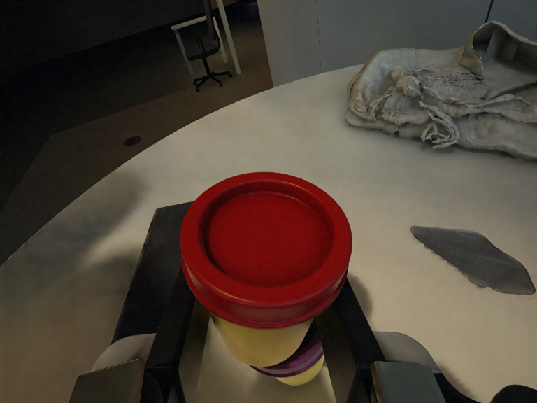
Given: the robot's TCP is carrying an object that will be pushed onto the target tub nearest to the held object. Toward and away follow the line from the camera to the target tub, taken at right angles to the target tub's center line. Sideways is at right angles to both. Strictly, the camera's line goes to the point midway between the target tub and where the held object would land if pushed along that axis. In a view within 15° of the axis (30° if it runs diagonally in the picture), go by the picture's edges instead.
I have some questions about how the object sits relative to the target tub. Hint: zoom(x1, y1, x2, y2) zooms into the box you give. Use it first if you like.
zoom(90, 93, 400, 403)
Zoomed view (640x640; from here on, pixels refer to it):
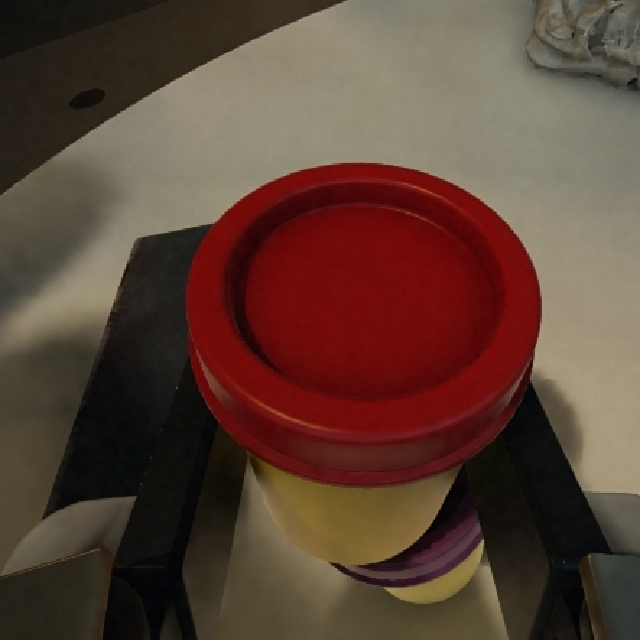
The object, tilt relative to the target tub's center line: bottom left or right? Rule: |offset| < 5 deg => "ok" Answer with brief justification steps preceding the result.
Bottom at [354, 459]
50 mm back along its center line: [364, 303]
If it were straight, that would be at [271, 302]
The difference has a component of 83.0 px right
At about 7.78 px/mm, that's 83.0 / 7.78 = 10.7 mm
Its top leans asin(10.7 / 50) = 12° that way, so its bottom points left
So: Left
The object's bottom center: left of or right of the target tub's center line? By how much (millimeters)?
Left, 7.3 mm
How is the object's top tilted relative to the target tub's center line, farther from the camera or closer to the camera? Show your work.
Bottom at [354, 459]
50 mm back along its center line: [364, 303]
If it were straight, that would be at [271, 302]
The difference has a component of 33.0 px closer to the camera
At about 5.8 px/mm, that's 33.0 / 5.8 = 5.7 mm
Its top leans asin(5.7 / 50) = 7° that way, so its bottom points farther from the camera
So: Closer
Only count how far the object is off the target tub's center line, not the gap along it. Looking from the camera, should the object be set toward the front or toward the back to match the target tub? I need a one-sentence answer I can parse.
It should be set toward the back.
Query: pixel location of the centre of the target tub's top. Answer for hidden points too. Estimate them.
[388, 449]
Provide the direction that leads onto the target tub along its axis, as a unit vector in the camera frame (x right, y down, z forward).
[0.20, 0.71, 0.68]
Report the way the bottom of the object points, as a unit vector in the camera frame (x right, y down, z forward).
[-0.04, 0.71, 0.70]
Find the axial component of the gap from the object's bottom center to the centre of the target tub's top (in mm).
16.0 mm
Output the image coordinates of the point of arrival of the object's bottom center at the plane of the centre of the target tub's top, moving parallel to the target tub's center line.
[370, 490]
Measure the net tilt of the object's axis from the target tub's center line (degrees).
14 deg
